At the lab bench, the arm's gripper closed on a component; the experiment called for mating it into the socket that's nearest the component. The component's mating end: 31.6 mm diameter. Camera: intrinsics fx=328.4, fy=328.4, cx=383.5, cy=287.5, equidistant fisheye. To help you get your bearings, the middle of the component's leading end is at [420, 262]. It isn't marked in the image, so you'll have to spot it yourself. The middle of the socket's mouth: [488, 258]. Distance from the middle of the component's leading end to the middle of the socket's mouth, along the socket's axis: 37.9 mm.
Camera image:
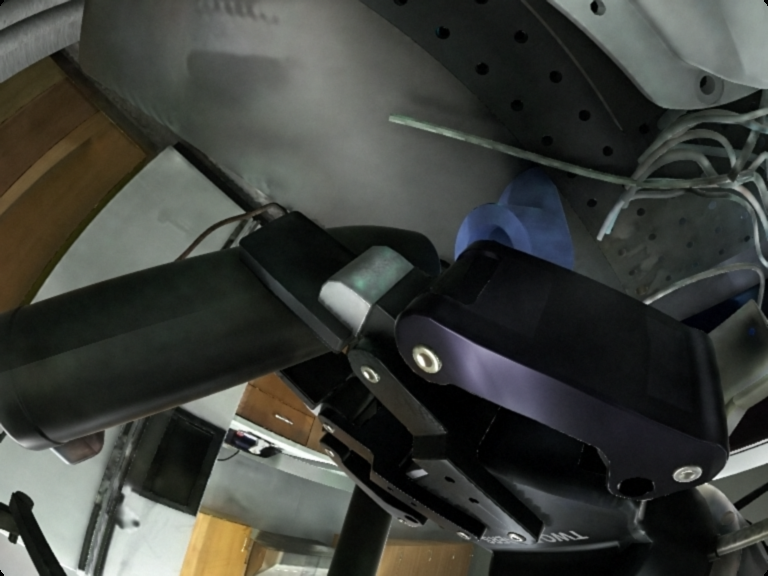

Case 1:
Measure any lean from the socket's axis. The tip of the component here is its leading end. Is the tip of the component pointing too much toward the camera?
No
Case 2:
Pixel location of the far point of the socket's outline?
[465, 259]
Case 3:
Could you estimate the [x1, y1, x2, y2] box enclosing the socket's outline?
[465, 223, 515, 293]
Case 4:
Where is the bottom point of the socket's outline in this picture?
[490, 293]
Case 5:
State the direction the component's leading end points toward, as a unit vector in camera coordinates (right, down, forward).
[0.80, -0.25, 0.54]
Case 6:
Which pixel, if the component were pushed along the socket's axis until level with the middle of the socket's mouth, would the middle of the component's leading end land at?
[488, 258]
